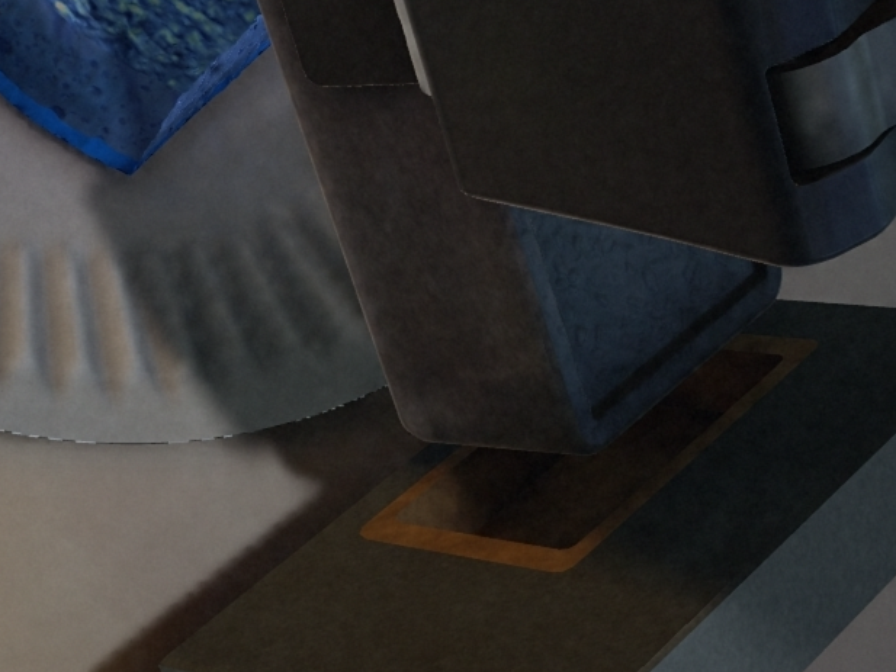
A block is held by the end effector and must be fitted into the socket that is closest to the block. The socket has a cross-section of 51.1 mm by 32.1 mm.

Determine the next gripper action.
Move the block 4.1 mm to the left and 1.9 mm nearer to the camera. Then push it straight in.
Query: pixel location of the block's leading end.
[603, 372]
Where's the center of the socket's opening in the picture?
[591, 437]
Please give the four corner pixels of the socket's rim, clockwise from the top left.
[388, 520], [609, 339], [789, 355], [569, 551]
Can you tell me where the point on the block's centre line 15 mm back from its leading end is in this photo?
[573, 274]
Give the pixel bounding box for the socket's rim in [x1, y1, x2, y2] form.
[388, 339, 789, 551]
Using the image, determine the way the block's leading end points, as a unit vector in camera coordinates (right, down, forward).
[0.30, 0.89, 0.35]
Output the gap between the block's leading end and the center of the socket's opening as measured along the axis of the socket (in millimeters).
7.9
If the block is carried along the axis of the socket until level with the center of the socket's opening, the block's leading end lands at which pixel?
[618, 422]
